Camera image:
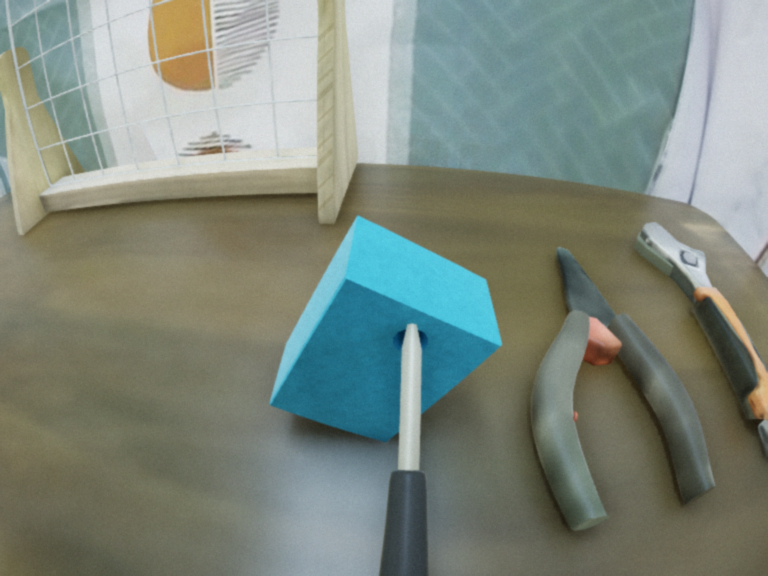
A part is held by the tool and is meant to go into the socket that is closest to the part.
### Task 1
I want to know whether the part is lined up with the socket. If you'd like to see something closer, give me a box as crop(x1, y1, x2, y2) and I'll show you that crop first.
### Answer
crop(330, 270, 530, 470)
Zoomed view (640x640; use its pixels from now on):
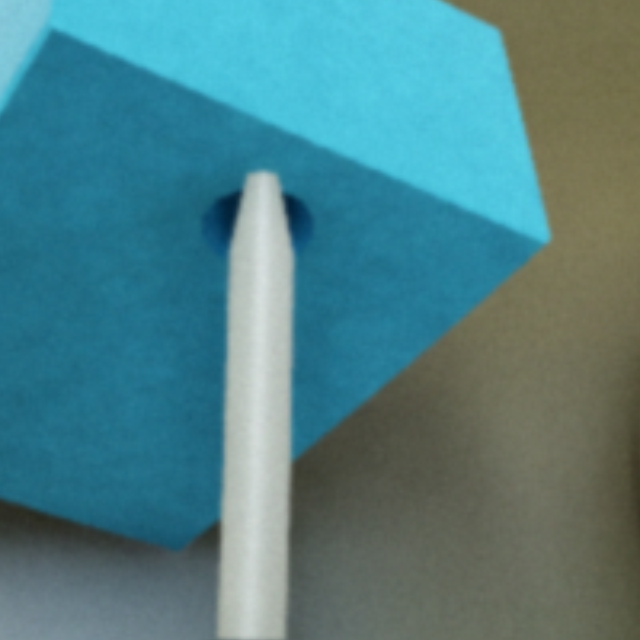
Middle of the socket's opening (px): (257, 228)
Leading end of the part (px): (262, 176)
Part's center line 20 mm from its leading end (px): (256, 442)
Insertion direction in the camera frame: [0.04, -0.64, 0.77]
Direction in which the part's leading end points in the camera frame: [0.04, -0.91, 0.41]
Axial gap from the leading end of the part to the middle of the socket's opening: 1 mm
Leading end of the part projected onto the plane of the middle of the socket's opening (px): (262, 169)
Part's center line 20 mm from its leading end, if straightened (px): (265, 397)

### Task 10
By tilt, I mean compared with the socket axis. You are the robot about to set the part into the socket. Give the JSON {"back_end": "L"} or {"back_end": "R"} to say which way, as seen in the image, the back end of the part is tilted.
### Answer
{"back_end": "L"}

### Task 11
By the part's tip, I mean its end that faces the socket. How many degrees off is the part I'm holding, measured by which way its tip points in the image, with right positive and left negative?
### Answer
2°

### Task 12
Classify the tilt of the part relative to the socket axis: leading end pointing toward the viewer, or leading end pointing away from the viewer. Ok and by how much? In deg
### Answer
26° toward

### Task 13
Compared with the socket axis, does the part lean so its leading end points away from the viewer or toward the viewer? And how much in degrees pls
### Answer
26° toward

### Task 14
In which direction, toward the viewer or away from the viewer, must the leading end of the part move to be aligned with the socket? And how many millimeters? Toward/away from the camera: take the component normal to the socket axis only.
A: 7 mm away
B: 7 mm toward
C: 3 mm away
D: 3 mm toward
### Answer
A
